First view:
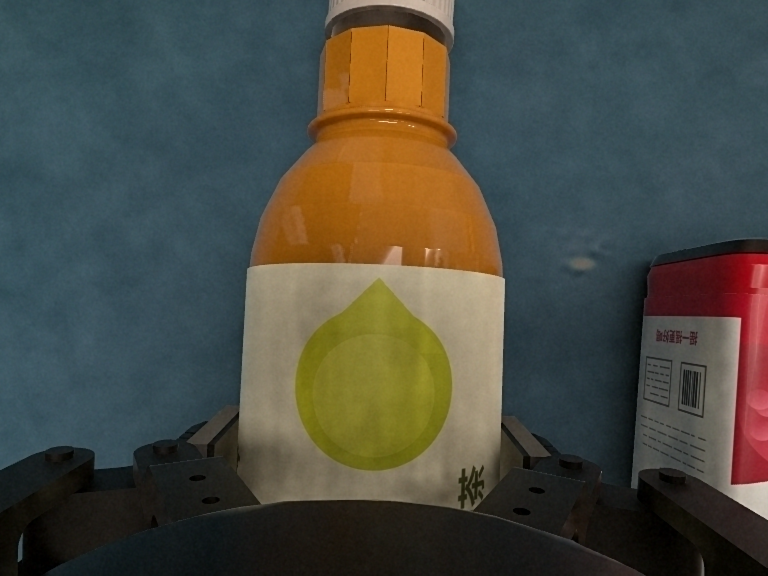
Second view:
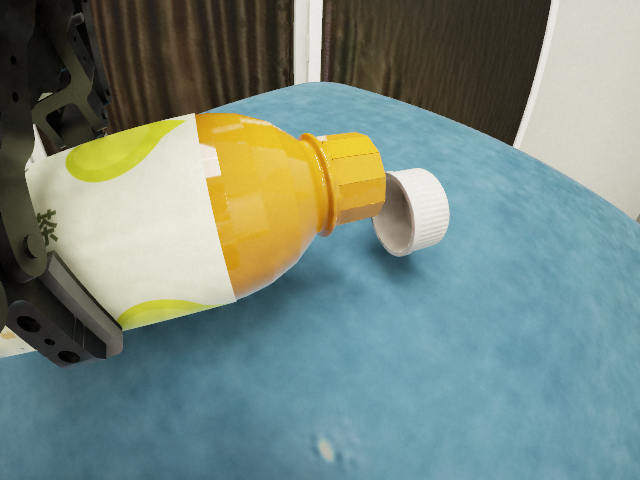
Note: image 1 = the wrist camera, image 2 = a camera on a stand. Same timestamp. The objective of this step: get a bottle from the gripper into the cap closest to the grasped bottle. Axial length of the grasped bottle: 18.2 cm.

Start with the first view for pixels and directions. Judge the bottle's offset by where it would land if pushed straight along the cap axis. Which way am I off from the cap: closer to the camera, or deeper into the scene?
Closer to the camera.
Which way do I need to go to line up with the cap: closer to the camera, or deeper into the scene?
Deeper into the scene.
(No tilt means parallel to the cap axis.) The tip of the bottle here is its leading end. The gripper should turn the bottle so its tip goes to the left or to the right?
So the tip goes to the right.
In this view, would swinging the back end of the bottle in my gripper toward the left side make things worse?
No
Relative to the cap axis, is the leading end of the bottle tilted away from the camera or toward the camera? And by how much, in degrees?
1 deg away
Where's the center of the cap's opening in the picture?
(388, 41)
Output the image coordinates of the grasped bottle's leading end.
(385, 60)
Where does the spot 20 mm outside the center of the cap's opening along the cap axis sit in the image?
(384, 102)
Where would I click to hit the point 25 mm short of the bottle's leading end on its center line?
(381, 149)
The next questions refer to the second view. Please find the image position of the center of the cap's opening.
(389, 215)
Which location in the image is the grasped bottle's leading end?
(361, 175)
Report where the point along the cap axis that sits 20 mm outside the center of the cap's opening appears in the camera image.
(351, 223)
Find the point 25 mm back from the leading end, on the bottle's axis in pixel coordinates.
(303, 186)
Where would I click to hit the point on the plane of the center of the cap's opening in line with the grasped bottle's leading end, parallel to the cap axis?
(398, 169)
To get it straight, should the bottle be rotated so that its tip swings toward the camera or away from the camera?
Toward the camera
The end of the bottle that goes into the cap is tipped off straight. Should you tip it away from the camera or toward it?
toward
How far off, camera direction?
16 mm too close to the camera.
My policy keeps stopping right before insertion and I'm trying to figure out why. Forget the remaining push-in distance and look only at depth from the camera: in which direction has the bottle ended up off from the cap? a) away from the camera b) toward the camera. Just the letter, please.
b
